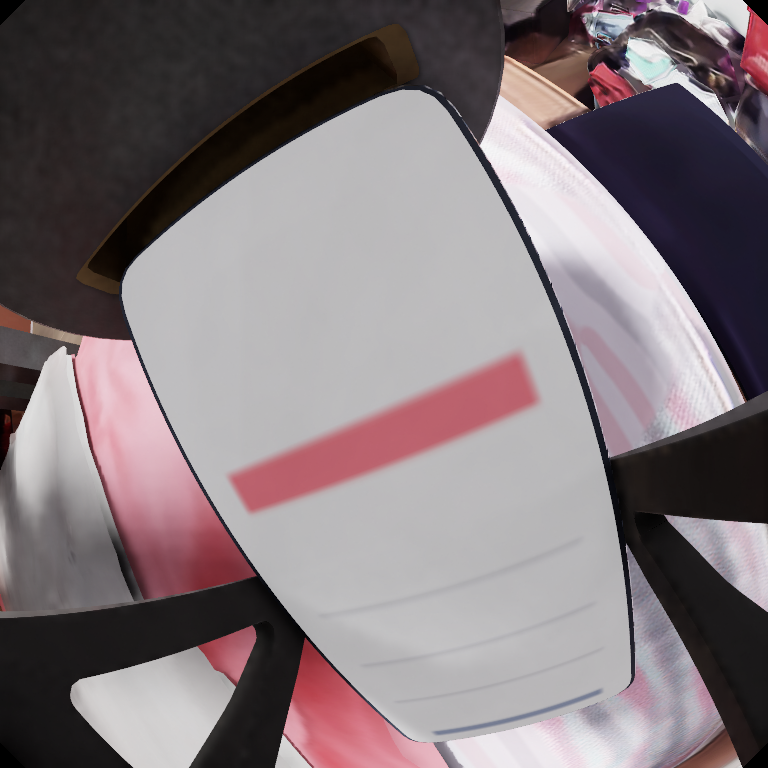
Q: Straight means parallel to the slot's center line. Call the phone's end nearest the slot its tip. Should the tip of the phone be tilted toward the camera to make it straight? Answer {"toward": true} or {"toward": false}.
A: {"toward": false}

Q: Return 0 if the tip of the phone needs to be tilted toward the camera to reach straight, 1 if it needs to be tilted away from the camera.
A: 1

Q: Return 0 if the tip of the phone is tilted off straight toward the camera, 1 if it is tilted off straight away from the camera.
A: 0

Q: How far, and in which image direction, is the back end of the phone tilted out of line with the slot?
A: 7° to the right

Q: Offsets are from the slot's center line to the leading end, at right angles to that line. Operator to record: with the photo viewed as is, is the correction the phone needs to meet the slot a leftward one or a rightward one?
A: Leftward

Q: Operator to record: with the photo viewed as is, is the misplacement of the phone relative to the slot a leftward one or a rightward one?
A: Rightward

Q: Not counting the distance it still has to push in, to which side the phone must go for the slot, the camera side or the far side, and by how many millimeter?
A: To the far side, 0.9 mm.

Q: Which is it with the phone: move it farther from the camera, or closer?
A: Move it farther from the camera, 0.9 mm.
